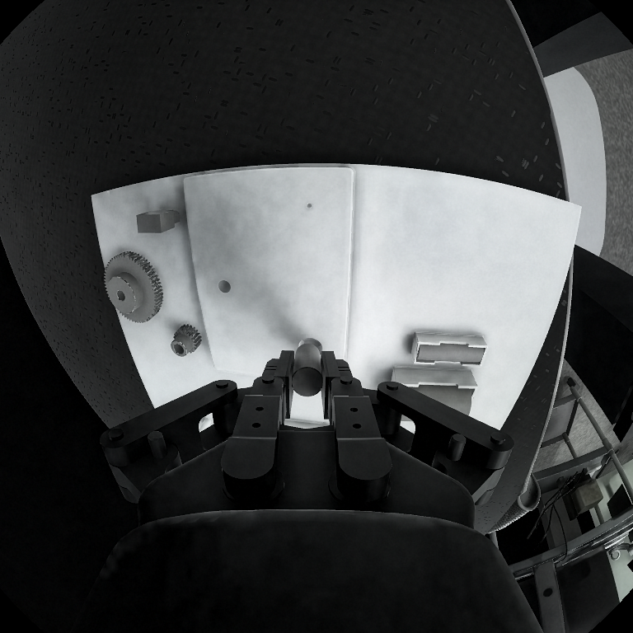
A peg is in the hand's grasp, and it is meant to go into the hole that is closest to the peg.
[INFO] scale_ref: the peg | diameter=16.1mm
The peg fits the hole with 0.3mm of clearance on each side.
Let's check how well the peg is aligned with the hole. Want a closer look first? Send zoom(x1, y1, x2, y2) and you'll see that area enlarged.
zoom(210, 300, 350, 440)
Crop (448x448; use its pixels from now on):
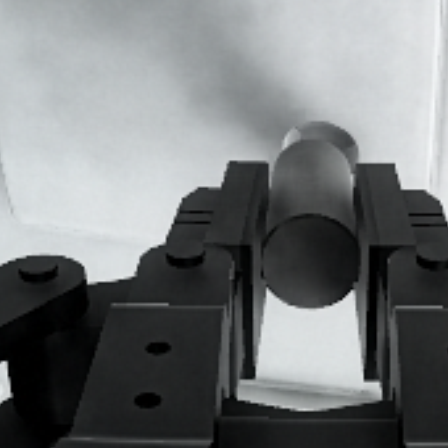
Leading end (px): [311, 176]
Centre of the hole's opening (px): [320, 154]
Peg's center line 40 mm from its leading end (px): [310, 243]
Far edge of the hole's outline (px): [312, 183]
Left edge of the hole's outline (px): [283, 143]
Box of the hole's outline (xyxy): [283, 121, 358, 185]
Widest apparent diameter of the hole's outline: 77 px
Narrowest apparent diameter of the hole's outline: 62 px
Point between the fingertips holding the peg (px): [310, 230]
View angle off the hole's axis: 36 degrees
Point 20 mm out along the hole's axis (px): [304, 210]
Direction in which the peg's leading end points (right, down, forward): [-0.03, -0.15, 0.99]
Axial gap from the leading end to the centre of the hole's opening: 12.0 mm
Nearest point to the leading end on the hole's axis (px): [311, 186]
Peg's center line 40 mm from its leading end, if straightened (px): [272, 311]
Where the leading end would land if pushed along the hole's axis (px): [320, 143]
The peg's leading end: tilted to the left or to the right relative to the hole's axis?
Left
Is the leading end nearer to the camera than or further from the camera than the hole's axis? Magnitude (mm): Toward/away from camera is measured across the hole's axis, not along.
Nearer, 2.7 mm
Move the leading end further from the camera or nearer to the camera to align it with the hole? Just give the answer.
Further
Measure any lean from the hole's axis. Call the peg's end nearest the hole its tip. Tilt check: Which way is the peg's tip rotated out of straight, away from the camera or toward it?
The tip is rotated 22° away from the camera.
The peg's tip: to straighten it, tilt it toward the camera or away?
Toward, by 22°.
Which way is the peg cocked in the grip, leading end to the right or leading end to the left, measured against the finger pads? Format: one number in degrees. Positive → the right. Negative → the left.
0
